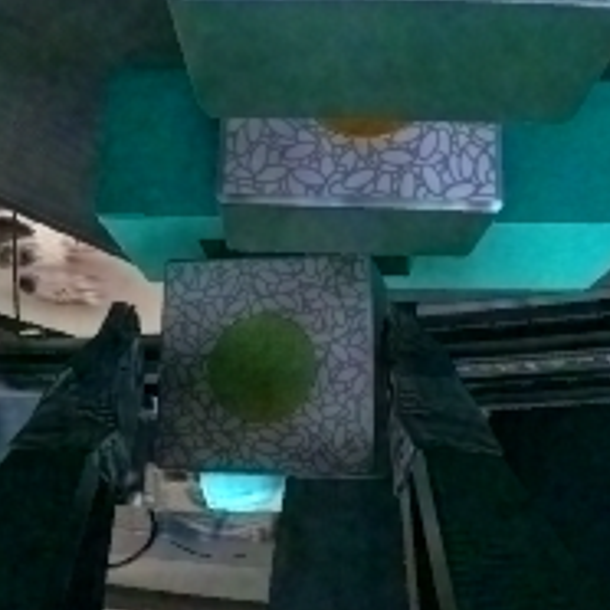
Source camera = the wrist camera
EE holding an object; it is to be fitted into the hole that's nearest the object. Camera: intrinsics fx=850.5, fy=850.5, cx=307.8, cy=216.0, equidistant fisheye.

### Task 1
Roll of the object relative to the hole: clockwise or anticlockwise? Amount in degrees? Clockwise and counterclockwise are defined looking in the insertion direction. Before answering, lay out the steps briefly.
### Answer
Across its leading end, its midline runs from (183, 273) to (379, 266)
Matched to the hole, that would run from (179, 268) to (380, 271)
So it's rolled about 11° anticlockwise
=> anticlockwise, 11°

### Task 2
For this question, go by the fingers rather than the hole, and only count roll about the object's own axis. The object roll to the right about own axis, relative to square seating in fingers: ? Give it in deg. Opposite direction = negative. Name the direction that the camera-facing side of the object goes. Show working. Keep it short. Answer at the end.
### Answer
Across its leading end, its midline runs from (183, 273) to (379, 266)
Square in the fingers, that would run from (178, 267) to (380, 272)
So it's rolled about 13° to the left
=> -13

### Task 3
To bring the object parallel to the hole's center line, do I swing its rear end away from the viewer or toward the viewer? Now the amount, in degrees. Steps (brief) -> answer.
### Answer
If it were straight, the object would be seen about 75° from end-on
It's seen about 76° from end-on
Its rear end leans 76 - 75 = 1° away from the viewer, so its leading end points toward the viewer
=> toward, 1°

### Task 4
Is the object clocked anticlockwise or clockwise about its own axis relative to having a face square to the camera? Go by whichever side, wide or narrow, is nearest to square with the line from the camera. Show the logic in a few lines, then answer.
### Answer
Across its leading end, its midline runs from (183, 273) to (379, 266)
Square to the camera, that would run from (178, 267) to (379, 273)
So it's rolled about 14° anticlockwise
=> anticlockwise

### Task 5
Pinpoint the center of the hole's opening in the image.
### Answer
(310, 259)

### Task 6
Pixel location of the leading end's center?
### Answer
(279, 270)

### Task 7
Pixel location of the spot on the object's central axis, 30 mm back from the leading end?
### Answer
(274, 436)

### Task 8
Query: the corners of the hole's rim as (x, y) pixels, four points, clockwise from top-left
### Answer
(197, 237), (421, 242), (408, 277), (214, 273)

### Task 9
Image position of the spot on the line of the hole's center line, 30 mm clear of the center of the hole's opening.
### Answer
(305, 419)

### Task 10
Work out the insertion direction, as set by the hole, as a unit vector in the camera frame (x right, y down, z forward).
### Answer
[0.03, -0.95, 0.32]

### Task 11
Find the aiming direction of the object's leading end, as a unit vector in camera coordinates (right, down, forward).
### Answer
[0.02, -0.95, 0.31]

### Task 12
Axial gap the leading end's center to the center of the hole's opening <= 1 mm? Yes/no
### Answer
no

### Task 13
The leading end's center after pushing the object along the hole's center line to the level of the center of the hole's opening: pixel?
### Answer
(279, 251)

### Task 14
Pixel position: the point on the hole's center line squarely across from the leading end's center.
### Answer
(309, 277)
